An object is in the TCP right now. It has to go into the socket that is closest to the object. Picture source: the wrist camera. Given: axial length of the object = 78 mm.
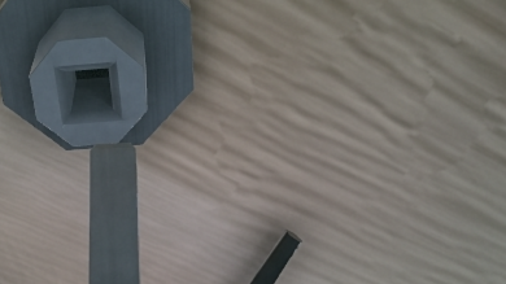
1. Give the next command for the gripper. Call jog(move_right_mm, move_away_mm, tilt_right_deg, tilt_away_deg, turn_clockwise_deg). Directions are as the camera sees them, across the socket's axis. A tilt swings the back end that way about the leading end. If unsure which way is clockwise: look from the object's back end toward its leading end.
jog(-5.8, 5.7, -4, -23, -2)
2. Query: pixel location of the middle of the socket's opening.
(88, 94)
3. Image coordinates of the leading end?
(113, 153)
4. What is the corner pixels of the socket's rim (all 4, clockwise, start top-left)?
(56, 69), (114, 64), (119, 118), (64, 122)
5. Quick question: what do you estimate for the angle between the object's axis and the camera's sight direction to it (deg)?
51
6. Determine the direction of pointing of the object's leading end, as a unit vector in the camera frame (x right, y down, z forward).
[-0.02, -0.87, 0.50]
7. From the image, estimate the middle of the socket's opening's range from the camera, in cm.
16.9 cm
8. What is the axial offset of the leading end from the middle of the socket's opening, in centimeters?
3.65
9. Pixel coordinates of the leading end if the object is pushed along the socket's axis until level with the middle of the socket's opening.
(118, 71)
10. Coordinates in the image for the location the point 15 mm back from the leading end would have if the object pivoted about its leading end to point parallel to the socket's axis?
(111, 198)
